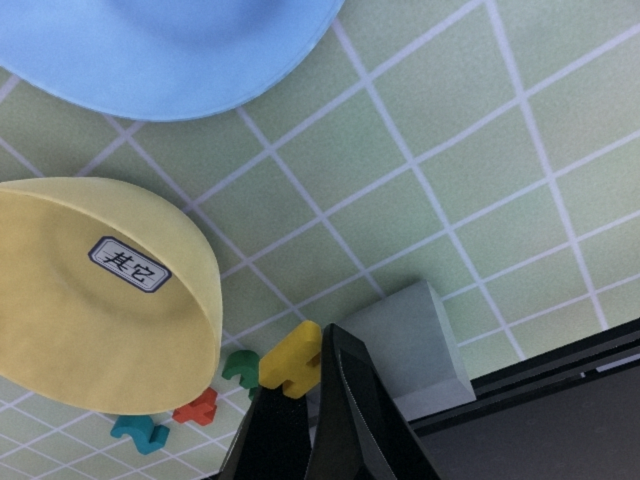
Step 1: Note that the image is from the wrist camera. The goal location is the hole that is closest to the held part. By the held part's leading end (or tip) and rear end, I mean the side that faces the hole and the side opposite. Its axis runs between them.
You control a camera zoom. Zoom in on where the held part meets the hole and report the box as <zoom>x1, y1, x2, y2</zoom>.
<zoom>270, 300, 420, 450</zoom>
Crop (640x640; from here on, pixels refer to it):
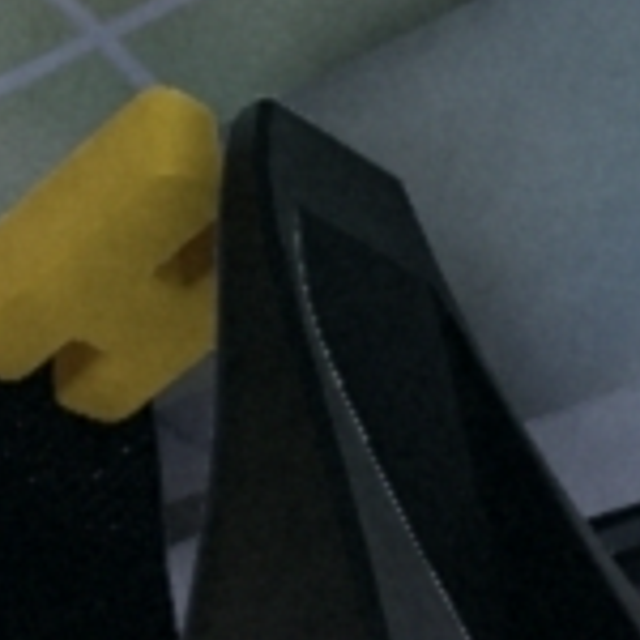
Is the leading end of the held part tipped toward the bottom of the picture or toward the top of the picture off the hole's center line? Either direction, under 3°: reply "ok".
up
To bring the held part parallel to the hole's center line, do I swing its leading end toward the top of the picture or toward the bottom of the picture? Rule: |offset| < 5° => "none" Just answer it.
down
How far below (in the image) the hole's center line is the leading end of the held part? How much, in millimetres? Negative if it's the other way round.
-5.7
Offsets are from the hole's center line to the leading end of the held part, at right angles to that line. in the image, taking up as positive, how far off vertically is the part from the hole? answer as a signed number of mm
+5.7 mm
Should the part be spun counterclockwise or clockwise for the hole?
Clockwise
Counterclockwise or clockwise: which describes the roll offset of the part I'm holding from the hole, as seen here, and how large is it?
Counterclockwise, 8°.
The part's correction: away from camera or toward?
Away from the camera.
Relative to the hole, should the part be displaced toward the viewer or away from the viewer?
Away from the viewer
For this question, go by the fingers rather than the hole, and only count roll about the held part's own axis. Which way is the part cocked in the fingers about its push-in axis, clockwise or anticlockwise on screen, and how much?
anticlockwise, 4°
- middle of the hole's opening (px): (268, 413)
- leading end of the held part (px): (216, 297)
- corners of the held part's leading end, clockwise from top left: (110, 334), (316, 165), (338, 255), (117, 428)
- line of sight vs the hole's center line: 48°
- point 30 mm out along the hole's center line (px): (87, 266)
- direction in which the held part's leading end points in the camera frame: [0.73, 0.51, 0.45]
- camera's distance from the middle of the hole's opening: 16.8 cm
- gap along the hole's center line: 16.1 mm
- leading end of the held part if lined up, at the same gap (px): (174, 337)
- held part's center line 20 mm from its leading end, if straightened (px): (91, 192)
